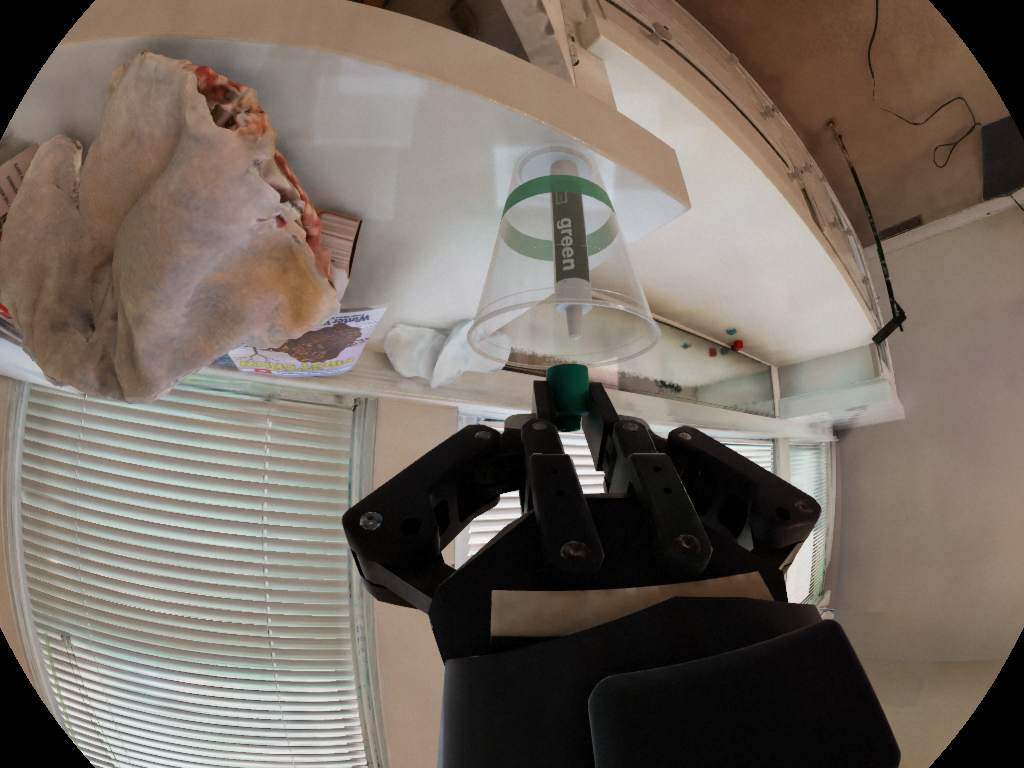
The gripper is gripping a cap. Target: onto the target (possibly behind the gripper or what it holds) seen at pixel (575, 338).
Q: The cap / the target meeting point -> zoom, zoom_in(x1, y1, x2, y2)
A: zoom_in(490, 290, 650, 450)
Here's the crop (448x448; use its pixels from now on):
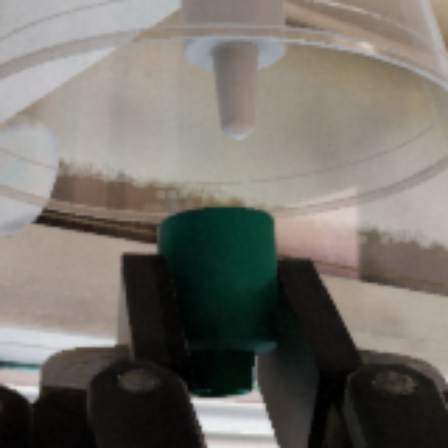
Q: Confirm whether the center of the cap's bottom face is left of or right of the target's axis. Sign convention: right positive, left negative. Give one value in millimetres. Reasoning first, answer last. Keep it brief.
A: Leading end at (215, 220), target at (238, 136)
Gap along the axis ≈ 16.2 mm
Pushed straight on, it lands at (213, 123)
Its miss has a component of 24.8 px left
Scale that way ≈ 6.1 px/mm
Offset = 24.8 / 6.1 = 4.1 mm
=> -4.1
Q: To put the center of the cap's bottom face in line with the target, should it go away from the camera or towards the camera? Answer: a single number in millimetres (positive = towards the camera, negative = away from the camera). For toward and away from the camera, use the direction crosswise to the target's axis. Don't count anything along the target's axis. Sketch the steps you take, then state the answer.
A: Leading end at (215, 220), target at (238, 136)
Gap along the axis ≈ 16.2 mm
Pushed straight on, it lands at (213, 123)
Its miss has a component of 14.0 px towards the camera
Scale that way ≈ 2.13 px/mm
Offset = 14.0 / 2.13 = 6.6 mm
=> -6.6
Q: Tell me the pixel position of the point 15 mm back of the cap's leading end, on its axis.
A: (217, 314)
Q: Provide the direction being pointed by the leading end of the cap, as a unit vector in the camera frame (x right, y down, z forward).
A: [0.02, -0.97, 0.25]
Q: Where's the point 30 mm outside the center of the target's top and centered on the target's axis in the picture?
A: (243, 314)
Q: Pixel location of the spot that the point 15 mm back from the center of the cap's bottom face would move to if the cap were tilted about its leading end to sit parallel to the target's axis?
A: (217, 314)
